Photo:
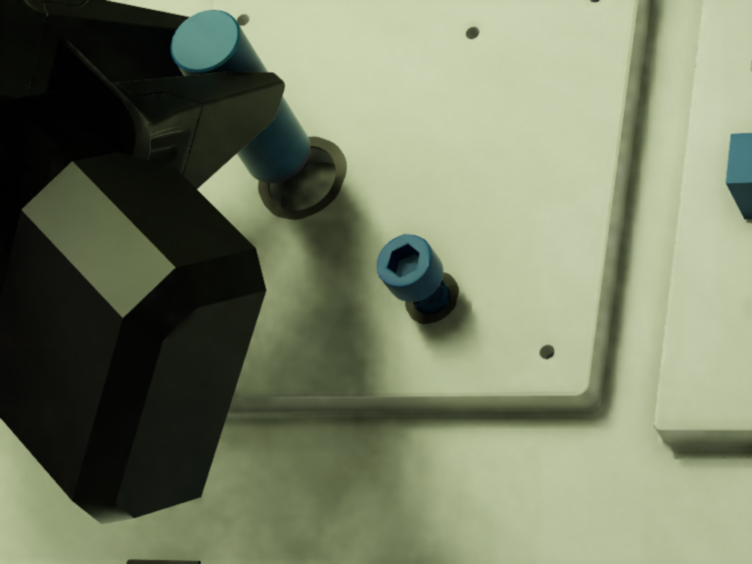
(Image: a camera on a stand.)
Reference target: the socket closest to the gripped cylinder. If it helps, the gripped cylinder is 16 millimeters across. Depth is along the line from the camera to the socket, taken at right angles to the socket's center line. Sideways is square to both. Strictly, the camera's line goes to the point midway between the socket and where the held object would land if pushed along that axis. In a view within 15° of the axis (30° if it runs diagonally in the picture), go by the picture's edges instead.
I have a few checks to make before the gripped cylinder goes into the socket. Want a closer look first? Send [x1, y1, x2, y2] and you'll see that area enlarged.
[130, 0, 410, 280]
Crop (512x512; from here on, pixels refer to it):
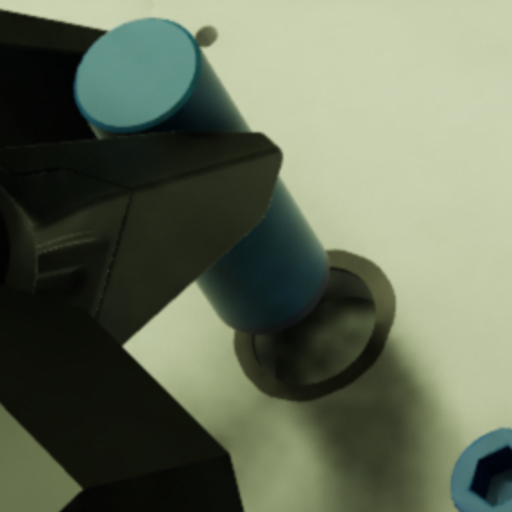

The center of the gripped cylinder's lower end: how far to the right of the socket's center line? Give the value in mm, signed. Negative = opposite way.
-0.8

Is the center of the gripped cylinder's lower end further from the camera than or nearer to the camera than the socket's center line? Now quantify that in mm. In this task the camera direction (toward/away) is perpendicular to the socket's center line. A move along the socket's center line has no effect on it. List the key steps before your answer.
Leading end at (270, 281), socket at (313, 325)
Gap along the axis ≈ 7.1 mm
Pushed straight in, it lands at (292, 308)
Its miss has a component of 26.3 px further from the camera
Scale that way ≈ 6.21 px/mm
Offset = 26.3 / 6.21 = 4.2 mm
So: Further, 4.2 mm

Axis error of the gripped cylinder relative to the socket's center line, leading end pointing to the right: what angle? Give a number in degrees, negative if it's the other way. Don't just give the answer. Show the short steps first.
Leading end at (270, 281)
30 mm back along its center line: (190, 157)
If it were straight, that would be at (175, 163)
The difference has a component of 15.1 px to the right
At about 8.22 px/mm, that's 15.1 / 8.22 = 1.8 mm
Its back end leans asin(1.8 / 30) = 3° that way, so its leading end points to the left
So: -3

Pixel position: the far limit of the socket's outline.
(280, 283)

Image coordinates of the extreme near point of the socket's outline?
(347, 367)

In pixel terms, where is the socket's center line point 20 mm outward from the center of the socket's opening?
(252, 249)
